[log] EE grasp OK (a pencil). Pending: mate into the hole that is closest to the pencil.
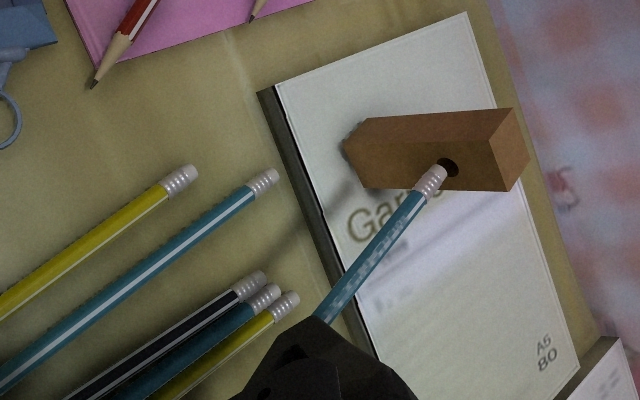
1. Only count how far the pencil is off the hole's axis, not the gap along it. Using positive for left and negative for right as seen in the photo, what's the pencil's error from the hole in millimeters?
+1.5 mm
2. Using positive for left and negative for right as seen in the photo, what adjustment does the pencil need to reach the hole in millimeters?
-1.5 mm
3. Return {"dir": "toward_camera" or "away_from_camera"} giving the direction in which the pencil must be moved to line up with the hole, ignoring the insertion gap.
{"dir": "away_from_camera"}
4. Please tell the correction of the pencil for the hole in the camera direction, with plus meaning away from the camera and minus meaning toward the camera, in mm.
+1.5 mm
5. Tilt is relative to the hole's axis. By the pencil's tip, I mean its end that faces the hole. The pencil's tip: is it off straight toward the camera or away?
Toward, by 5.2°.
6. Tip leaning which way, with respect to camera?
Toward the camera.
